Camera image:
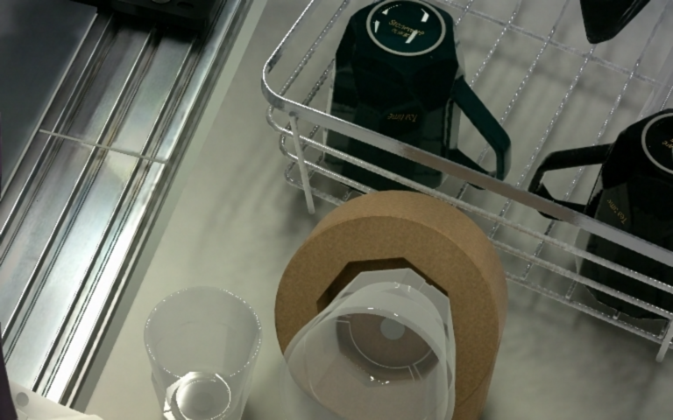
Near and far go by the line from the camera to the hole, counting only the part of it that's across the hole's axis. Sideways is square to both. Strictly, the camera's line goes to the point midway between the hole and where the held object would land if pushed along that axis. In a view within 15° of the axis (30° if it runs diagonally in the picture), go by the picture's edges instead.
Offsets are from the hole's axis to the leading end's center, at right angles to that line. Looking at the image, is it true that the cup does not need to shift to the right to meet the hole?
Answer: Yes
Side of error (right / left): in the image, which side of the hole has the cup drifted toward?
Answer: Right
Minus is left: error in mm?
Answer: 4.6 mm
